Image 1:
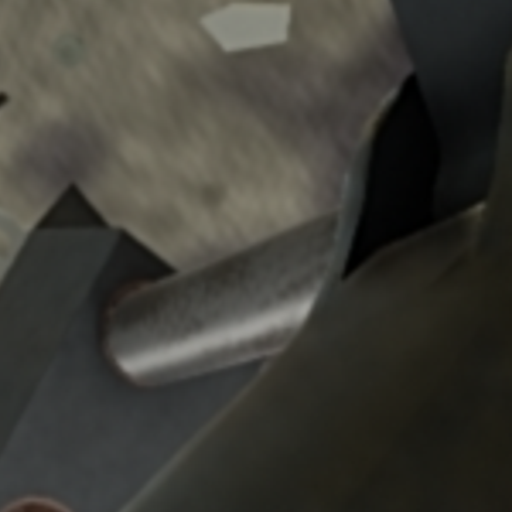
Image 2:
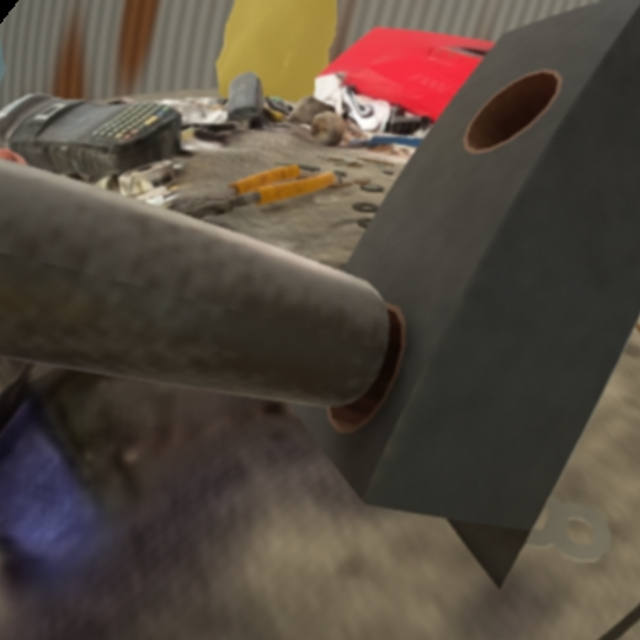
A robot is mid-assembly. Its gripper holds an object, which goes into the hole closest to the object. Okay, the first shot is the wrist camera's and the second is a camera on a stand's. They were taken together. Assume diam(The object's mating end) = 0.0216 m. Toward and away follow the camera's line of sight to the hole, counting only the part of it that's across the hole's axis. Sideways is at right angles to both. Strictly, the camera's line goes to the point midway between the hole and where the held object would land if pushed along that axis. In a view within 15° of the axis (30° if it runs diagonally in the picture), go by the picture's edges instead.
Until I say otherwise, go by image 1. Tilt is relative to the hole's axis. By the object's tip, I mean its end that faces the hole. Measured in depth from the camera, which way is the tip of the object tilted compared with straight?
Away from the camera

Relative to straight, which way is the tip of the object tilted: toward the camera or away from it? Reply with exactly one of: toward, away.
away

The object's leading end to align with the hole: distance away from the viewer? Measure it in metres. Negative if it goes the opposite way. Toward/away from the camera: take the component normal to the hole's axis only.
0.0035

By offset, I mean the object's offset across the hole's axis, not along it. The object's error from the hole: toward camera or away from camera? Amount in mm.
Toward camera, 3.5 mm.

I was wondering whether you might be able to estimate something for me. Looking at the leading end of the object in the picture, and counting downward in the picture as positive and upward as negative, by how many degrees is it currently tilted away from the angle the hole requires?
+11.4°

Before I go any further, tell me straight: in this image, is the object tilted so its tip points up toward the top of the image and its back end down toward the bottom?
No
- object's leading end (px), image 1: (146, 338)
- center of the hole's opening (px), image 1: (148, 333)
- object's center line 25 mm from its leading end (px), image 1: (203, 319)
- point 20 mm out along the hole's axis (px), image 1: (199, 336)
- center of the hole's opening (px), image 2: (361, 366)
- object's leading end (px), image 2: (351, 344)
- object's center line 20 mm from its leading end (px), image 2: (244, 317)
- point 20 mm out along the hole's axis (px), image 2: (263, 323)
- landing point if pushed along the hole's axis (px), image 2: (374, 355)
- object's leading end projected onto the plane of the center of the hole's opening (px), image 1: (135, 337)

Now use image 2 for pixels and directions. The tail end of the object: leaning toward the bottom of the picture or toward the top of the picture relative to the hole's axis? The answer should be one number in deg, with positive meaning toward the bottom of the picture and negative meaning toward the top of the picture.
8.3

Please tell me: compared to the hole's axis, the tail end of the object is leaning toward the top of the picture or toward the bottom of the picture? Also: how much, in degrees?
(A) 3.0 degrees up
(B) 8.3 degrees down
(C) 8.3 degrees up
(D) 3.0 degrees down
B
